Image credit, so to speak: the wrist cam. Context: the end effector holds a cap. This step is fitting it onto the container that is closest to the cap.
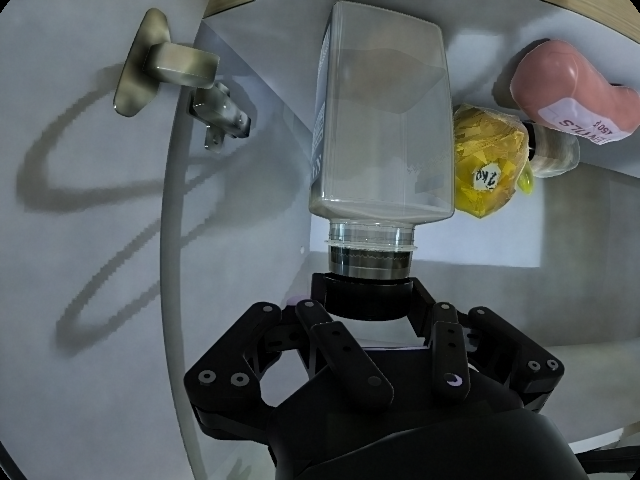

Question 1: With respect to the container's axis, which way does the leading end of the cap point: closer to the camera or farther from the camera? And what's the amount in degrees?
farther, 1°
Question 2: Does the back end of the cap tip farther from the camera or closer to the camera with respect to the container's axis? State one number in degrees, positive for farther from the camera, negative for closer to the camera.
-1
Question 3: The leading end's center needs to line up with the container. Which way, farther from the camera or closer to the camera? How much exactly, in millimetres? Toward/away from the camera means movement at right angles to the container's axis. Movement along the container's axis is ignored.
Hard to tell from this view: somewhere between 8.0 mm closer and 10.0 mm farther. I'd look again from closer, or from another side.
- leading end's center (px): (367, 277)
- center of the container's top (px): (368, 272)
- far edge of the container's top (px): (369, 267)
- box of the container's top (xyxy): [328, 266, 409, 279]
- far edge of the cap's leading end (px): (368, 271)
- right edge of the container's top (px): (409, 274)
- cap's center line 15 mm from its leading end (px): (365, 301)
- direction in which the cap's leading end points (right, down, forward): [0.06, -1.00, -0.01]
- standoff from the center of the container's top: 3.1 mm
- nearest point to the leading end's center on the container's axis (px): (368, 277)
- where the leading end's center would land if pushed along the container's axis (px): (368, 272)
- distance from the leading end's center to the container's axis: 0.5 mm
